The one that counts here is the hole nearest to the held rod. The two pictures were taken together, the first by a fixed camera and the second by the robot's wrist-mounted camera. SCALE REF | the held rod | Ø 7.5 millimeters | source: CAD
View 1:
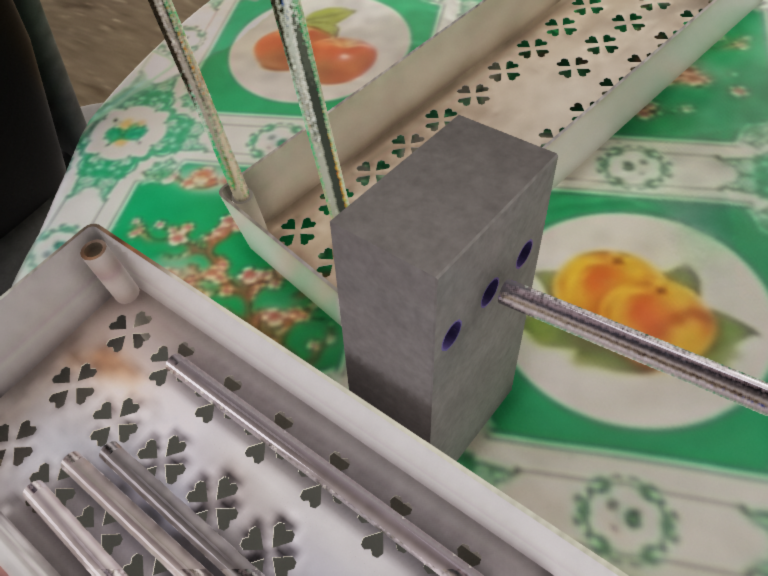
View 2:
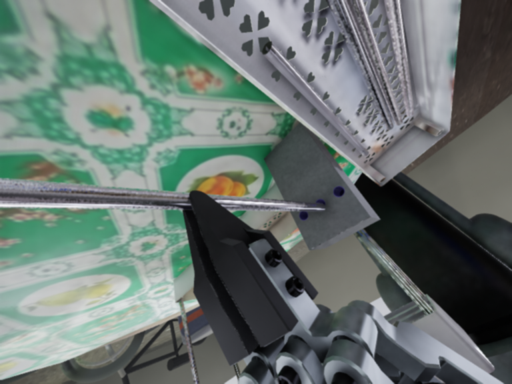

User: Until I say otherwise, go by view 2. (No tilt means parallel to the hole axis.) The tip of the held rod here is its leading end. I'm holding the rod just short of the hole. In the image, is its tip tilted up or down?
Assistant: Up

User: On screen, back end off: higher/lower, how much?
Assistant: Lower, 5°

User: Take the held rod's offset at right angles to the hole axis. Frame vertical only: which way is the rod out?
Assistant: Toward the bottom

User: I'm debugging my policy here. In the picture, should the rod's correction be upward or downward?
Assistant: Upward

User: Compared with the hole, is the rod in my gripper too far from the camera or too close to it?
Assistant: It's too close to the camera.

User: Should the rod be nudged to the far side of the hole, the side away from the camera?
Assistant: Yes

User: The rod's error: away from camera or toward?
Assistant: Toward the camera.
